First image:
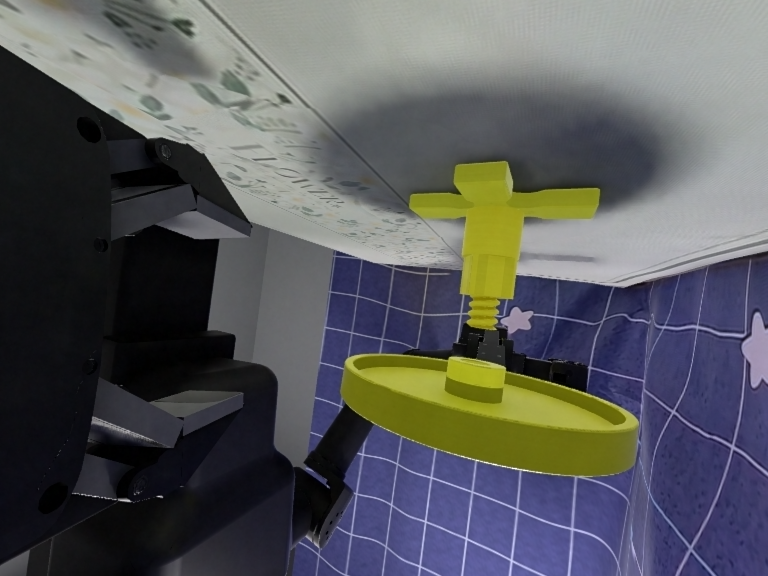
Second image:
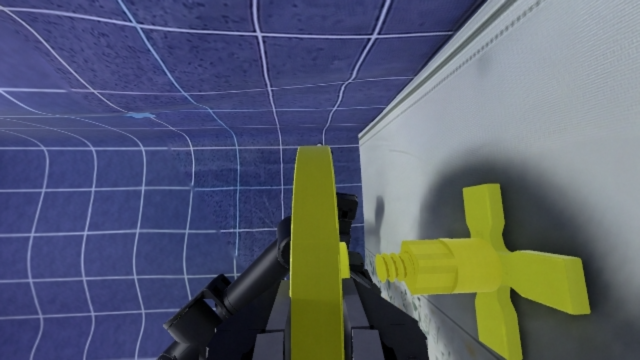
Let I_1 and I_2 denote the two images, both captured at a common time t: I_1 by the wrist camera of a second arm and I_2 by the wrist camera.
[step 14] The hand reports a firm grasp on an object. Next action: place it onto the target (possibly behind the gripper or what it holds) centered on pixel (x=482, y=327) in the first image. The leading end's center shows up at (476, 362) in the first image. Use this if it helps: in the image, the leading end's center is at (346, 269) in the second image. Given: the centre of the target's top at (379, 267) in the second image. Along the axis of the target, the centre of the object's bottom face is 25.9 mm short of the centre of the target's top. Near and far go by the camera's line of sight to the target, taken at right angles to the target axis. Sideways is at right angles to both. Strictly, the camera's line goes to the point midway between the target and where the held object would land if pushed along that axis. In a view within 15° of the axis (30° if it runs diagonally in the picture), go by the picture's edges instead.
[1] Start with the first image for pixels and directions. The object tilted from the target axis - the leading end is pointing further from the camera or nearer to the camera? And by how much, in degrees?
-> Further, 3 deg
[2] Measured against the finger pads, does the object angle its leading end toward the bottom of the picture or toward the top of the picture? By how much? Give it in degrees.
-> Up, 90 deg
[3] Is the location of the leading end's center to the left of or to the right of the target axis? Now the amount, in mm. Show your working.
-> Leading end at (476, 362), target at (482, 327)
Gap along the axis ≈ 25.9 mm
Pushed straight on, it lands at (480, 327)
Its miss has a component of 1.7 px to the left
Scale that way ≈ 1.4 px/mm
Offset = 1.7 / 1.4 = 1.2 mm
Answer: Left, 1.2 mm
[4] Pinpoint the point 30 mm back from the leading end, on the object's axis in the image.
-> (471, 402)
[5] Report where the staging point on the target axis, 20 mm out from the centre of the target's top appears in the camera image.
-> (479, 354)
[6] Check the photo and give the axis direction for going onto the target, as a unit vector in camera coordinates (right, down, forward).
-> [0.12, -0.99, 0.02]
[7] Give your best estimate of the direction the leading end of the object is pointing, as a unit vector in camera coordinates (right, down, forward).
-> [0.15, -0.99, 0.07]
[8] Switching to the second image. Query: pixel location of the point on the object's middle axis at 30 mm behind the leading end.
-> (308, 269)
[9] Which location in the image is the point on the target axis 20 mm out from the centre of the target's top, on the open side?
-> (354, 268)
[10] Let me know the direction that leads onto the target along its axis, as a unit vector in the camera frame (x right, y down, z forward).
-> [1.00, -0.01, 0.08]
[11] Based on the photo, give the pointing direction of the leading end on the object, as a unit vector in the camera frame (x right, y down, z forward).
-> [1.00, -0.02, 0.02]
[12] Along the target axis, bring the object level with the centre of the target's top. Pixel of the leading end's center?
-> (378, 267)
